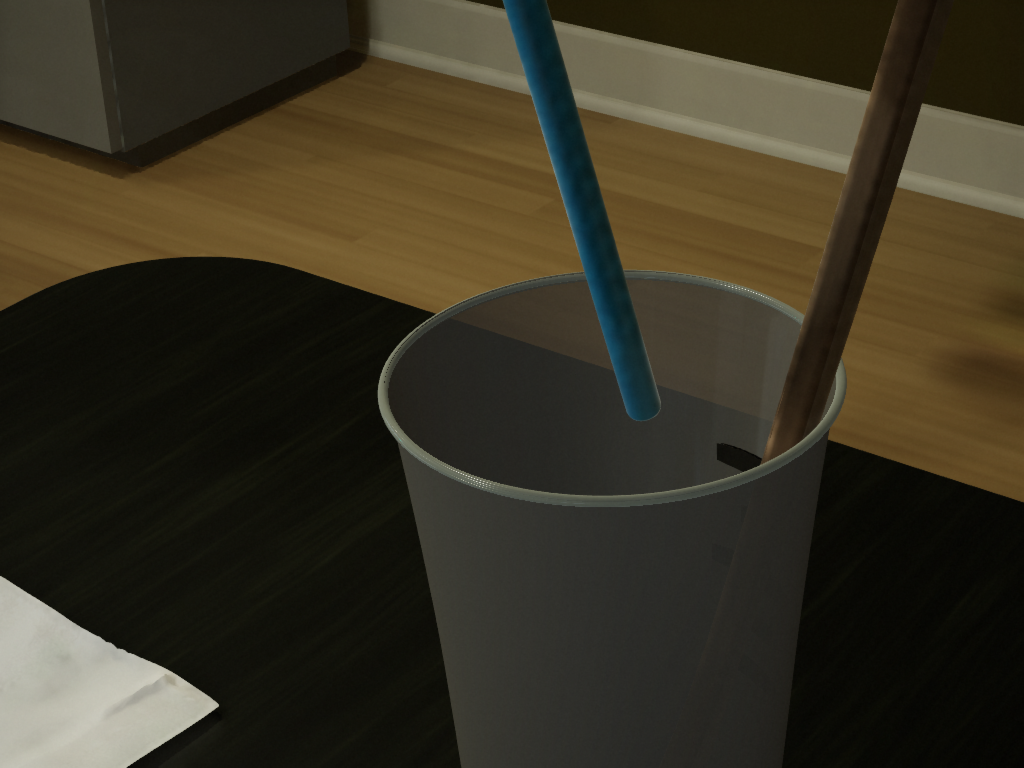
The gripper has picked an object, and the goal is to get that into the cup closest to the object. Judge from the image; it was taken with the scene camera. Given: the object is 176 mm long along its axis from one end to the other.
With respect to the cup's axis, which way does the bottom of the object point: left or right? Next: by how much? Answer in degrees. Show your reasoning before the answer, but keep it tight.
Bottom at (644, 410)
50 mm back along its center line: (589, 223)
If it were straight, that would be at (640, 180)
The difference has a component of 51.7 px left
At about 5.38 px/mm, that's 51.7 / 5.38 = 9.6 mm
Its top leans asin(9.6 / 50) = 11° that way, so its bottom points right
Answer: right, 11°
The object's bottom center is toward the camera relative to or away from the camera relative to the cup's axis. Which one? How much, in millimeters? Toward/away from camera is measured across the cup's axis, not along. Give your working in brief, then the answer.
Bottom at (644, 410), cup at (610, 373)
Gap along the axis ≈ 4.3 mm
Pushed straight in, it lands at (645, 429)
Its miss has a component of 56.4 px toward the camera
Scale that way ≈ 2.43 px/mm
Offset = 56.4 / 2.43 = 23.2 mm
Answer: toward, 23.2 mm
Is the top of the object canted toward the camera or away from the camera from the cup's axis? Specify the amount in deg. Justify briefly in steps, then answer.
If it were straight, the object would be seen about 60° from end-on
It's seen about 46° from end-on
Its top leans 60 - 46 = 14° toward the camera, so its bottom points away from the camera
Answer: toward, 14°
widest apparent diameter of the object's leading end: 36 px
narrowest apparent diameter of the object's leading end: 25 px
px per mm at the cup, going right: 4.8
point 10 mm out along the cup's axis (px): (609, 331)
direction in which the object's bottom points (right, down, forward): [0.24, 0.70, 0.67]
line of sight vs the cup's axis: 61°
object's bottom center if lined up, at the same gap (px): (610, 355)
